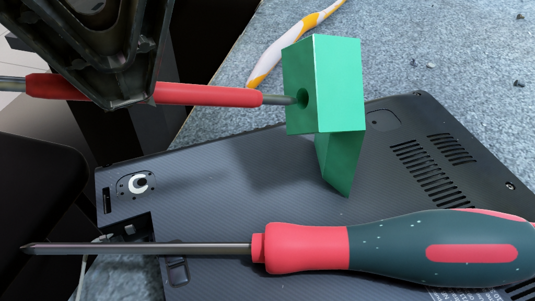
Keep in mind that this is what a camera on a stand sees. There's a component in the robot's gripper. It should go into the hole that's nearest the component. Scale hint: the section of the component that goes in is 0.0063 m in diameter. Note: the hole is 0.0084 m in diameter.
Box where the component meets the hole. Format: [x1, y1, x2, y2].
[230, 50, 350, 170]
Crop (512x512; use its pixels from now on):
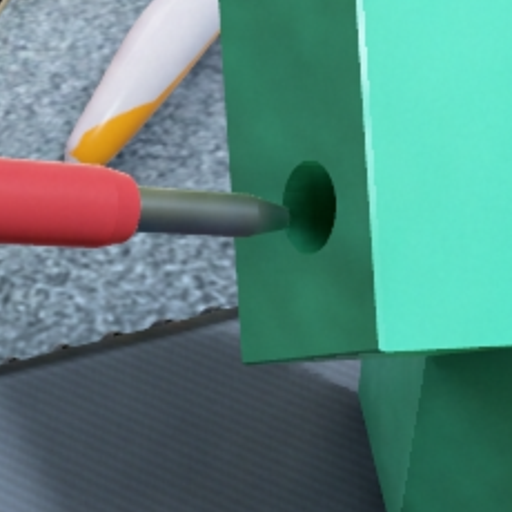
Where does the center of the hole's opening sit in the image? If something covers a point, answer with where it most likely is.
(308, 207)
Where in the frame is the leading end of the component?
(283, 218)
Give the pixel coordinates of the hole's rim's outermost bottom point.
(307, 254)
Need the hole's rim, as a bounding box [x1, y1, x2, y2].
[282, 159, 336, 254]
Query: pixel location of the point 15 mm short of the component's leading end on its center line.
(138, 209)
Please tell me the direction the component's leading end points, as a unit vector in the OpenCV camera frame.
[0.83, -0.02, 0.55]
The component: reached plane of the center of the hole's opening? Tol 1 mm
No
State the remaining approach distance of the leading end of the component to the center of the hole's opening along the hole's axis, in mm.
4.6 mm
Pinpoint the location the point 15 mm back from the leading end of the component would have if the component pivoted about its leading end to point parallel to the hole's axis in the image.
(132, 218)
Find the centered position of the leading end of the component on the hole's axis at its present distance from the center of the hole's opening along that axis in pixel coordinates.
(265, 207)
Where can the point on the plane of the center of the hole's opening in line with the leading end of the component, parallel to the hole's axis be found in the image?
(326, 218)
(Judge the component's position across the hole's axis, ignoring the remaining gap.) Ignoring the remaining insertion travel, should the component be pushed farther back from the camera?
Yes.
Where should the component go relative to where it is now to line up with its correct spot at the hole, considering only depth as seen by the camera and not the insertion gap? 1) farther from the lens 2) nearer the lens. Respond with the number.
1
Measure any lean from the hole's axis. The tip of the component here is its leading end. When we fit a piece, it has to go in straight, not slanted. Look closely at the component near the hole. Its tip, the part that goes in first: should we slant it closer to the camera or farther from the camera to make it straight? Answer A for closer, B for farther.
A
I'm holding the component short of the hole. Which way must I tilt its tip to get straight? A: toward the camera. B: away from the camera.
A
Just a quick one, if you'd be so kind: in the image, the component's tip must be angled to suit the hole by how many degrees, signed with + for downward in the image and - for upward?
-3°
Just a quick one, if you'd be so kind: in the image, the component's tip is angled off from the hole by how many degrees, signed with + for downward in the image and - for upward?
+3°
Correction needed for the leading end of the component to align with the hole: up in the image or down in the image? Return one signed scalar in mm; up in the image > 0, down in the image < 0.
0.9
